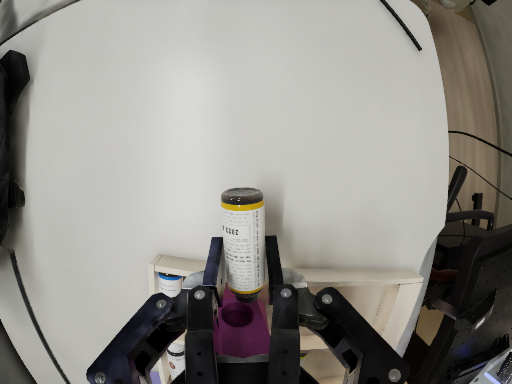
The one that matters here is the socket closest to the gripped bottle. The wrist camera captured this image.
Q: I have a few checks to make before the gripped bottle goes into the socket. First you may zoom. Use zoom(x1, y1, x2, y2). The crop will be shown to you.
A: zoom(120, 130, 330, 340)
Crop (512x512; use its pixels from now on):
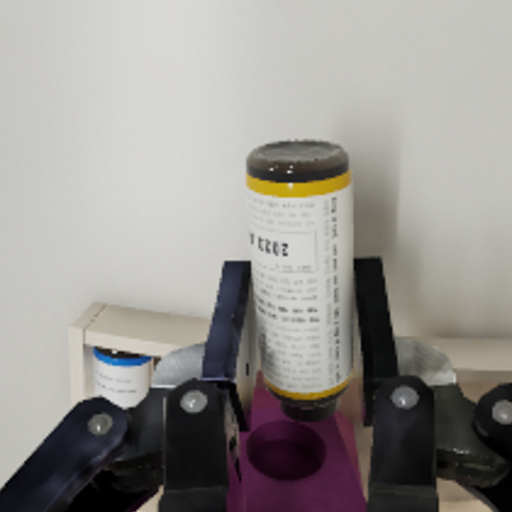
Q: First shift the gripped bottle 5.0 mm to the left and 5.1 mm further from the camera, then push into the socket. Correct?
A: Not yet. Tilt the gripped bottle's back end 8° to the right and 6° nearer to the camera, pivoting on its leading end. Then make that move, and push it straight in.
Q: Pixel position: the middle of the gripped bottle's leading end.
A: x=309, y=403
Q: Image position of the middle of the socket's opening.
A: x=286, y=449
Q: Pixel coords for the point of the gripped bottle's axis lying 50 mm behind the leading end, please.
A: x=300, y=234
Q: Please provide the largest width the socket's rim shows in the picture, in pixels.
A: 81 px
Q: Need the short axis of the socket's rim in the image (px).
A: 60 px
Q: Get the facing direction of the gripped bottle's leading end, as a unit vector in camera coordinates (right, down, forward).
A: [0.02, 0.97, 0.25]
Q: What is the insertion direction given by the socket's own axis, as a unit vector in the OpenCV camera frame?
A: [-0.12, 0.92, 0.36]
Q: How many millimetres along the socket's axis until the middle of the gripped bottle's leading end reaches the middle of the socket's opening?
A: 28.3 mm
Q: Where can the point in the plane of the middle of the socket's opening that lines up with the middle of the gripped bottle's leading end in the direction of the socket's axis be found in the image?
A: x=300, y=464
